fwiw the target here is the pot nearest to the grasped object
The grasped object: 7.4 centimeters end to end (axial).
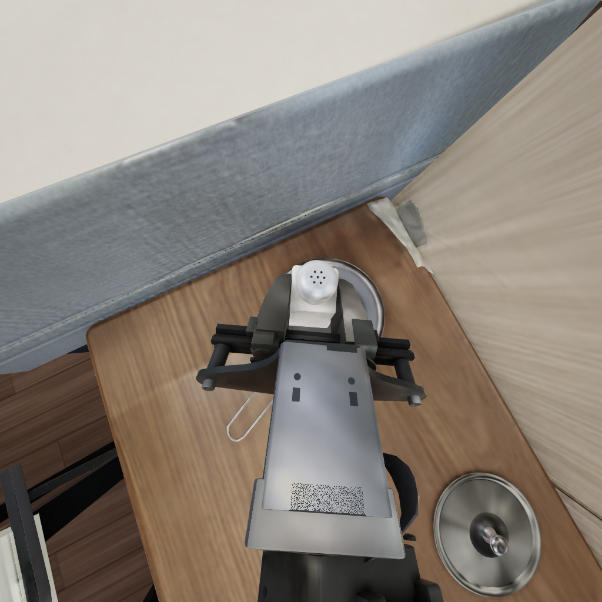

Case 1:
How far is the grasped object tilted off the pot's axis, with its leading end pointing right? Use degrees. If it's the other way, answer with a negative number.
-1
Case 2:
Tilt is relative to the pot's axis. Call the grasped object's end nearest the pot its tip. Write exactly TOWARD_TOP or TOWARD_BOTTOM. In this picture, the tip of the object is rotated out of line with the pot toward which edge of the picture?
TOWARD_BOTTOM
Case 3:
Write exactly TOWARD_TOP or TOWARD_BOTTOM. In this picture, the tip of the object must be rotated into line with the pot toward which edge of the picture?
TOWARD_TOP
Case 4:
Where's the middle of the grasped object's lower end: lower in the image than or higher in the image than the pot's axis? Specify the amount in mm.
higher, 6 mm
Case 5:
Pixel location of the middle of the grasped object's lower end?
(308, 306)
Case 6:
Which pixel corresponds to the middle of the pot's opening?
(325, 314)
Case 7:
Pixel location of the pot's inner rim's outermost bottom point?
(326, 371)
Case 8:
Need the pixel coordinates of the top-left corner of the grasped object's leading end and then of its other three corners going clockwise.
(290, 286), (329, 289), (327, 328), (286, 325)
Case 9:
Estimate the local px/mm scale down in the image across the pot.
1.2
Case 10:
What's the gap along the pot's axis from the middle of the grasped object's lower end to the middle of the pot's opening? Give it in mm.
Can't tell exactly when looking along the axis: about 0 to 7 mm. A side view would settle it.
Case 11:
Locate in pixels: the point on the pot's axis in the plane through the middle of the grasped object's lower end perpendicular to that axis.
(326, 313)
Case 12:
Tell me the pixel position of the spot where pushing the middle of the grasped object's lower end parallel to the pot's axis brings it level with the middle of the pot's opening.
(308, 307)
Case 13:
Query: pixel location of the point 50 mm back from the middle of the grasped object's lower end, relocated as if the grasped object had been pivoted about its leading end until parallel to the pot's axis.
(312, 295)
